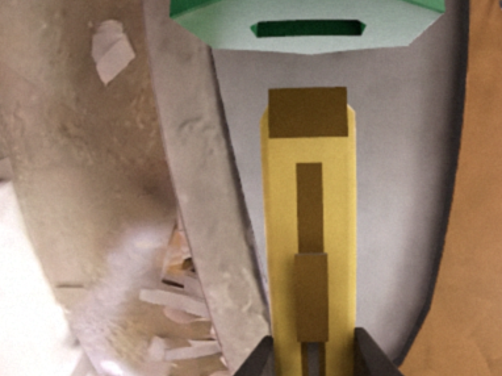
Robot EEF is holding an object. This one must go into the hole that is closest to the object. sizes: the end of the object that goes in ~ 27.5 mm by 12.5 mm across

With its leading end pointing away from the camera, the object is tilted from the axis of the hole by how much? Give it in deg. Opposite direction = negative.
11
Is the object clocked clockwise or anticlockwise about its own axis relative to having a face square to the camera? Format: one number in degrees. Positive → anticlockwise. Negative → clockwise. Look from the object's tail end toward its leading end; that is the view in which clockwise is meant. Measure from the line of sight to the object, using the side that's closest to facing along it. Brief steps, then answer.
Across its leading end, its midline runs from (270, 94) to (344, 93)
Square to the camera, that would run from (270, 94) to (344, 93)
So it's rolled about 0°
Answer: 0
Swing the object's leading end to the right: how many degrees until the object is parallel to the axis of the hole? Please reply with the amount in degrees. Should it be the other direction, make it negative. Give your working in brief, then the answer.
Leading end at (307, 93)
50 mm back along its center line: (311, 261)
If it were straight, that would be at (309, 254)
The difference has a component of 1.7 px to the right
At about 3.26 px/mm, that's 1.7 / 3.26 = 0.5 mm
Its tail end leans asin(0.5 / 50) = 1° that way, so its leading end points to the left
Answer: 1
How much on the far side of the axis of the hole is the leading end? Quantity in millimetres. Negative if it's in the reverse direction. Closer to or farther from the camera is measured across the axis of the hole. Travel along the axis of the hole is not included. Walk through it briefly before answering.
Leading end at (307, 93), hole at (308, 28)
Gap along the axis ≈ 19.9 mm
Pushed straight in, it lands at (306, 29)
Its miss has a component of 1.4 px further from the camera
Scale that way ≈ 0.87 px/mm
Offset = 1.4 / 0.87 = 1.6 mm
Answer: 1.6
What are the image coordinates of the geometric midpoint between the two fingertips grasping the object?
(314, 345)
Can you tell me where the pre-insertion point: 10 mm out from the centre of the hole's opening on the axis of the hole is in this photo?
(308, 60)
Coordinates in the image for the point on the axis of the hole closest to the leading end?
(308, 92)
